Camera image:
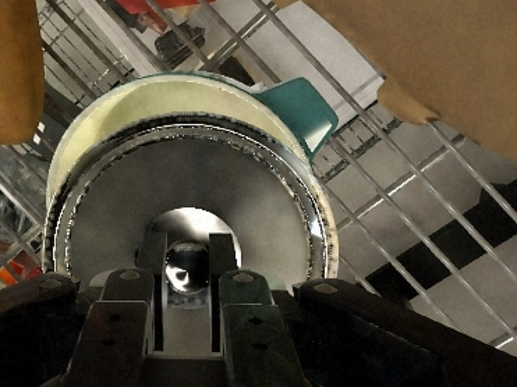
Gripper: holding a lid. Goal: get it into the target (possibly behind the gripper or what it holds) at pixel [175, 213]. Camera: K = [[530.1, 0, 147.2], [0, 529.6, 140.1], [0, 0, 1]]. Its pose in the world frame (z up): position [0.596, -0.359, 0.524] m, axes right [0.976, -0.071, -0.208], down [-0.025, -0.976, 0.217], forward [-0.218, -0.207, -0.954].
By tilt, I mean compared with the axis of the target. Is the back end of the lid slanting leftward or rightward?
It slants rightward.
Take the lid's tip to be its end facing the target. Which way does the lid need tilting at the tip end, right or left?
Right
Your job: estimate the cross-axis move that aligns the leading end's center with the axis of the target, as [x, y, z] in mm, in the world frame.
[-13.5, -6.4, 0.0]
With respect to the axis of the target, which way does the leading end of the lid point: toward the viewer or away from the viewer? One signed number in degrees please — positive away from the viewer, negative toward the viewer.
6
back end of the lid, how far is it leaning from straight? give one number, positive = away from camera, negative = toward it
-6°
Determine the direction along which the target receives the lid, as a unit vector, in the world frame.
[0.00, 0.00, -1.00]
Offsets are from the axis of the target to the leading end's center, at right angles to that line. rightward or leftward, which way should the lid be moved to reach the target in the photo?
leftward
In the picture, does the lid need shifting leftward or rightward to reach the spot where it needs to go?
It needs shifting leftward.
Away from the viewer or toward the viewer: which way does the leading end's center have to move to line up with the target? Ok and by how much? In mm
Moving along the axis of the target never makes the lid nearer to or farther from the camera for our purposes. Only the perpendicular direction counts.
11.2 mm away
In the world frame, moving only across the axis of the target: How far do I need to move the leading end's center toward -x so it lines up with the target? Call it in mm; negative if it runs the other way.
13.5
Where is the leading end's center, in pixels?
[187, 254]
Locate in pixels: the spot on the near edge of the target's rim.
[223, 88]
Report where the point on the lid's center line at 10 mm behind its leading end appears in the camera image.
[187, 266]
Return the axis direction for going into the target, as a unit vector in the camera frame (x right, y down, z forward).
[0.21, -0.22, 0.95]
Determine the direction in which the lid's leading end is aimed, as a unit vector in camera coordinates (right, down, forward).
[0.06, -0.16, 0.98]
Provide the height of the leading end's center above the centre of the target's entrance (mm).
57.7
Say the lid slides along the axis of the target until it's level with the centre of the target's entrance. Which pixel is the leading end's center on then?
[205, 200]
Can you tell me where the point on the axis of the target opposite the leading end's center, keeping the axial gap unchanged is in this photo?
[149, 270]
